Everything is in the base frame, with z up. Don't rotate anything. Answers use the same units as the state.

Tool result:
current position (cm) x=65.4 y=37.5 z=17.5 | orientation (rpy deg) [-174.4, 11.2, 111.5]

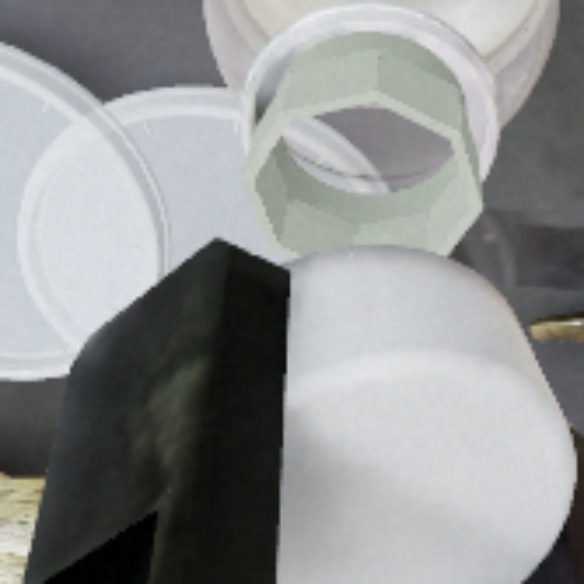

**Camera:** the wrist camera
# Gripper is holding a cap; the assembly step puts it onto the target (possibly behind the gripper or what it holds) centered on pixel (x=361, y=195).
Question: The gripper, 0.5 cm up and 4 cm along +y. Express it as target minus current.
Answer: x=0.0 y=4.0 z=0.5
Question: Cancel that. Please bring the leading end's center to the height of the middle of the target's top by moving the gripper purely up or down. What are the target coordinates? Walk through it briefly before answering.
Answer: Now at x=65.4 y=37.5 z=17.5
Move by x=0.0 y=0.0 z=-3.2
x: 65.4 + 0.0 = 65.4
y: 37.5 + 0.0 = 37.5
z: 17.5 - 3.2 = 14.3
=> x=65.4 y=37.5 z=14.3
